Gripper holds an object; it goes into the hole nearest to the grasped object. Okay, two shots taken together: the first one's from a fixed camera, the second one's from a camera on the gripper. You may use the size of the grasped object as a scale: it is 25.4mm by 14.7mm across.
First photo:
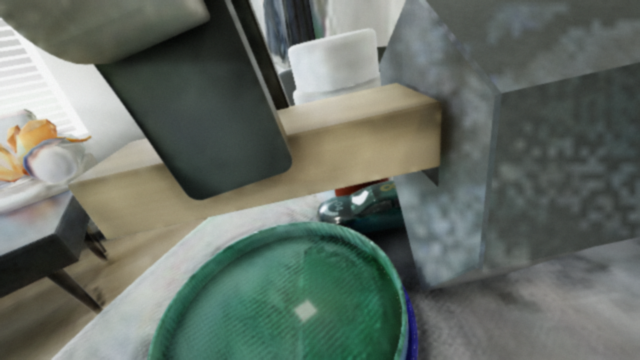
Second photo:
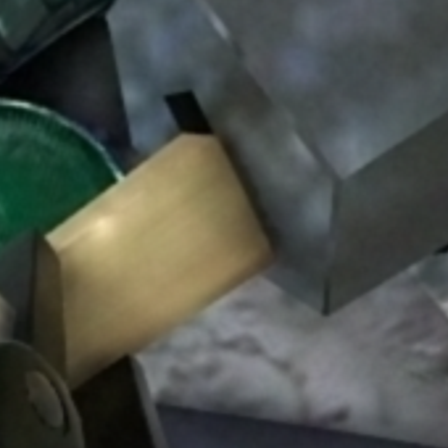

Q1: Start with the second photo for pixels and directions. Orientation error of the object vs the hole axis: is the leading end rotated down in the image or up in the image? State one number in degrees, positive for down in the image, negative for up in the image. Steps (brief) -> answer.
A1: Leading end at (231, 195)
30 mm back along its center line: (95, 290)
If it were straight, that would be at (93, 288)
The difference has a component of 2.4 px down in the image
At about 5.19 px/mm, that's 2.4 / 5.19 = 0.5 mm
Its rear end leans asin(0.5 / 30) = 1° that way, so its leading end points up in the image
Answer: -1
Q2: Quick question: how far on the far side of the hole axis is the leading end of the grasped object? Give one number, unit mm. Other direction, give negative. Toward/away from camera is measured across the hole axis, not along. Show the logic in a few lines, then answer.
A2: The second photo: leading end at (231, 195), hole at (208, 159)
The first photo: leading end at (416, 119), hole at (415, 140)
Let g be the gap along the axis, d the offset away from the second photo's camera, and s the offset downward in the second photo
s ≈ 7.8 mm
In the second photo it looks 0.0 mm out along the axis: 0.96 g + 0.28 d - 0.01 s = 0.0
In the first photo it looks -5.0 mm across the axis (down is positive): 1.0 d + 0.07 s = -5.0
Solving: g = 1.7 mm, d = -5.5 mm
Answer: -5.5
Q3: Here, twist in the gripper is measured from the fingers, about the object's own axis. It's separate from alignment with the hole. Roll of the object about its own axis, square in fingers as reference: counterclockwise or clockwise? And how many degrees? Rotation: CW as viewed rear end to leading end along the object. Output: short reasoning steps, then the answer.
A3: Across its leading end, its midline runs from (199, 132) to (258, 249)
Square in the fingers, that would run from (201, 132) to (257, 248)
So it's rolled about 3° counterclockwise
Answer: counterclockwise, 3°
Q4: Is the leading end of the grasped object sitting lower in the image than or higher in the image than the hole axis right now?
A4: lower
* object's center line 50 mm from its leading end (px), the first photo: (222, 163)
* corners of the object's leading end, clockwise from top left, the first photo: (397, 82), (443, 101), (441, 167), (399, 131)
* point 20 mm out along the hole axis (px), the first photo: (346, 155)
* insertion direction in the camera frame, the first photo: [0.98, -0.22, -0.02]
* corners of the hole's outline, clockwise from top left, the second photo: (162, 96), (192, 90), (257, 225), (220, 209)
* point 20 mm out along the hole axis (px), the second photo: (121, 220)
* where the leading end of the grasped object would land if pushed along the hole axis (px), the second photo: (239, 189)
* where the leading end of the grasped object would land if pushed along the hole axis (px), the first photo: (423, 118)
